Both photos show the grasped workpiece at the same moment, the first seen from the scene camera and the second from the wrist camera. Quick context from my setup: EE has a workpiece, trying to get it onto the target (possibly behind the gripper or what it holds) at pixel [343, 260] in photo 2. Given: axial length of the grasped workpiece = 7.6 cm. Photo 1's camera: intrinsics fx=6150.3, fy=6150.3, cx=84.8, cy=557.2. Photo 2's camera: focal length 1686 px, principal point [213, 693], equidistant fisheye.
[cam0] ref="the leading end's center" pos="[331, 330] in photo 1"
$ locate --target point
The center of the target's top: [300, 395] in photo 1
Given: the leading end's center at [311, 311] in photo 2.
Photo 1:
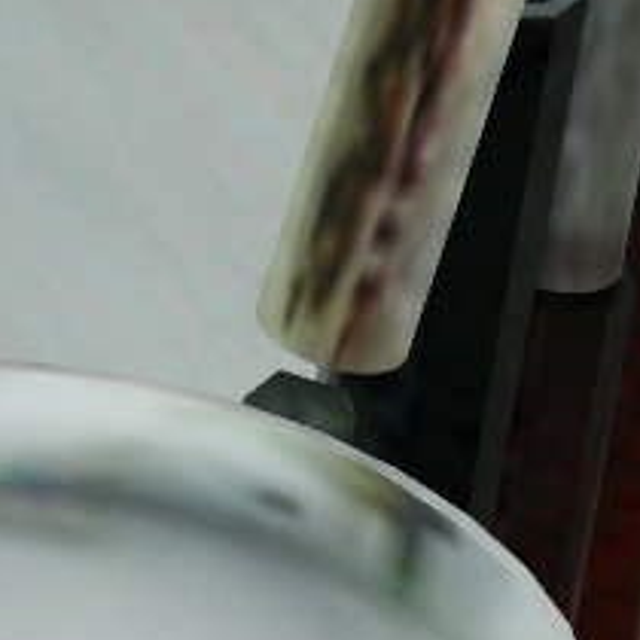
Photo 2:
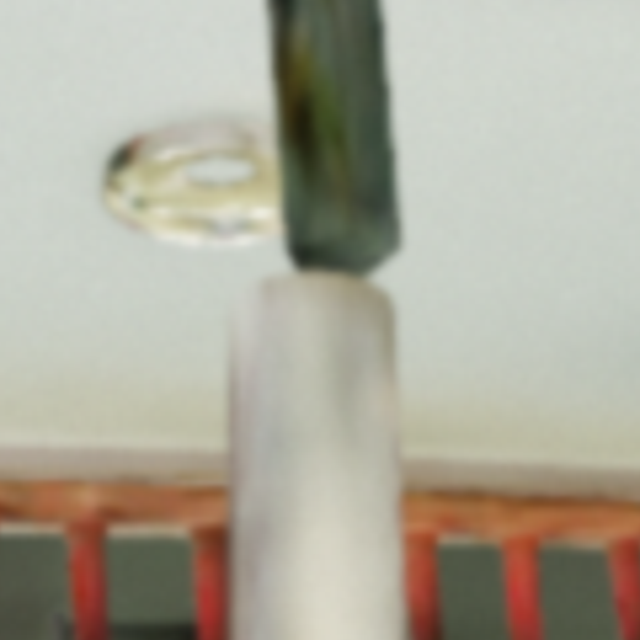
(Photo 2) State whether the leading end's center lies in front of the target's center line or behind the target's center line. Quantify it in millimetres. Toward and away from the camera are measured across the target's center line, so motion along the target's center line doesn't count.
In front, 1.7 mm

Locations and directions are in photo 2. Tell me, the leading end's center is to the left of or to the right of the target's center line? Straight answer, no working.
Left

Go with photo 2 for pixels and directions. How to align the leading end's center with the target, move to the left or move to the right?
Right

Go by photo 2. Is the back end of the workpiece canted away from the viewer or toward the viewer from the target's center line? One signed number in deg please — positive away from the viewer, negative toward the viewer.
-8

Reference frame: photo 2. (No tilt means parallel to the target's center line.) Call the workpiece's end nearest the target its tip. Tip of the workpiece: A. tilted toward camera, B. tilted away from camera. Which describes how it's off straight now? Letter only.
B
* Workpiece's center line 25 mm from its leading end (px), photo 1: [422, 53]
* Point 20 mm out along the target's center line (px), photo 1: [336, 169]
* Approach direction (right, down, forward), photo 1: [-0.12, 0.85, 0.51]
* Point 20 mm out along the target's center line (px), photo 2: [352, 513]
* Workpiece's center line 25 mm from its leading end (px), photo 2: [316, 630]
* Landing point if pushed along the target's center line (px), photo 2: [309, 253]
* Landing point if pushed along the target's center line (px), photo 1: [323, 382]

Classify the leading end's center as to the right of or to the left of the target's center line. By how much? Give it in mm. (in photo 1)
Right, 1.6 mm

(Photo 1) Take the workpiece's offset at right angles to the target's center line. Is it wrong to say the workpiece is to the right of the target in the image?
No
